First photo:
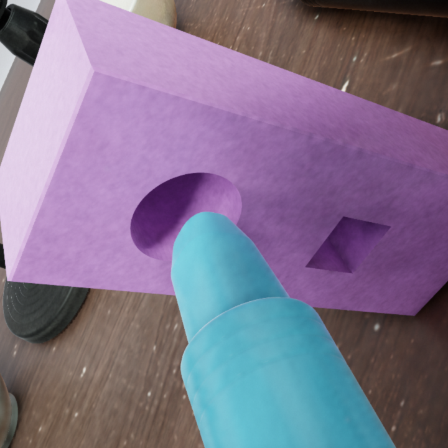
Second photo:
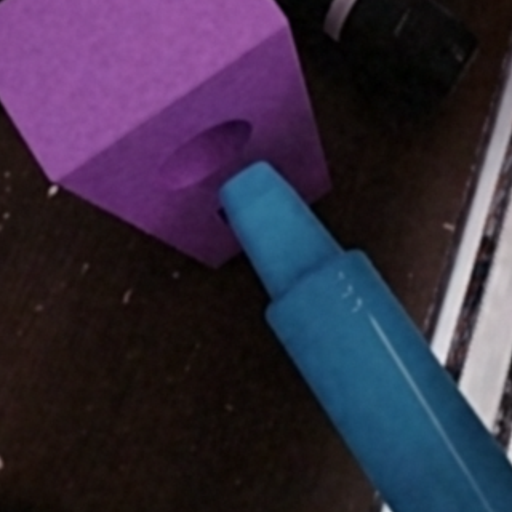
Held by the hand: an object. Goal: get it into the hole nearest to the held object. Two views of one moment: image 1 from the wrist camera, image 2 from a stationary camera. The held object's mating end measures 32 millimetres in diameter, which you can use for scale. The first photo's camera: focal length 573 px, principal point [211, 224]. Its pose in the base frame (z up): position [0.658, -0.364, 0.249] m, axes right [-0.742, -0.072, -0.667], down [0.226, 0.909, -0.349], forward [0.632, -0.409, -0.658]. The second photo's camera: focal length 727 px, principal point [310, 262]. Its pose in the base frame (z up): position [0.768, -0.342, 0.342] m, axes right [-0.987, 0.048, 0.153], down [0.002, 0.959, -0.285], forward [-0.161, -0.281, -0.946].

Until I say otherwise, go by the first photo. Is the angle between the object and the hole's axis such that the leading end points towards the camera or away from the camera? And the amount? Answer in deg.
Away, 1°
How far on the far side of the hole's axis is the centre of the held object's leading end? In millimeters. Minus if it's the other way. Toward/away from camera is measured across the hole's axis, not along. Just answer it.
-6
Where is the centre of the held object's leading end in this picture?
[201, 234]
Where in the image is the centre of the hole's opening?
[187, 219]
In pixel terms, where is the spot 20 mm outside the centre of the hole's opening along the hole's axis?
[210, 270]
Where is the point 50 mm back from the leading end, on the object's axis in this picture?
[275, 403]
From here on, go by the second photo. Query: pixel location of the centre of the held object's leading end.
[242, 178]
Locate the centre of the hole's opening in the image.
[204, 156]
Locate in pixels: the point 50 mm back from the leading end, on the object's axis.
[342, 326]
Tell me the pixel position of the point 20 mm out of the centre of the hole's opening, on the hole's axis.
[241, 212]
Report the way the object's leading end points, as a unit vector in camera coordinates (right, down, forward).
[-0.55, -0.81, 0.18]
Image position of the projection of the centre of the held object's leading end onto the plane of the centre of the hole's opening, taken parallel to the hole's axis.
[217, 142]
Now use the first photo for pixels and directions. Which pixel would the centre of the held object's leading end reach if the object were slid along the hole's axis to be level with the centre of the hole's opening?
[186, 202]
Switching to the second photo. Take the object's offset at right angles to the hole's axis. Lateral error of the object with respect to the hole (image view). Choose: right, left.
Right
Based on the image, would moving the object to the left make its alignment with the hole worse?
No
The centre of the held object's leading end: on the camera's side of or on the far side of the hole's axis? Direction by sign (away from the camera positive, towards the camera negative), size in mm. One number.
-3
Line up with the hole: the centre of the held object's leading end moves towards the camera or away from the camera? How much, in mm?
Away, 3 mm
